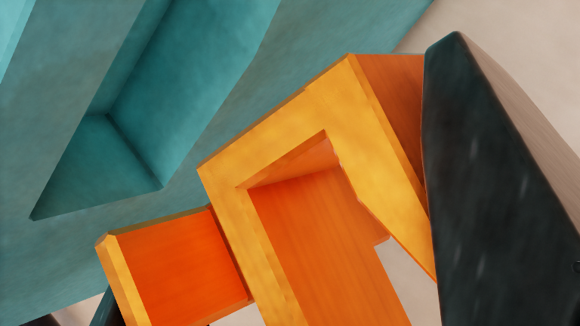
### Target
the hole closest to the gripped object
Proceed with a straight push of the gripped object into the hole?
Not yet. Swing the gripped object's back end 14° right and 8° towards the camera, pivoting on its leading end. Move the gripped object 3.2 mm left and 1.9 mm away from the camera. Then push it straight in.
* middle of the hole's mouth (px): (175, 87)
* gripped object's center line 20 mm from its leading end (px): (321, 288)
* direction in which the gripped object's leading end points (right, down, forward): [-0.42, -0.89, 0.17]
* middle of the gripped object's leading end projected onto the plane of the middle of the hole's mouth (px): (188, 68)
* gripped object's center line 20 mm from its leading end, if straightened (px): (352, 267)
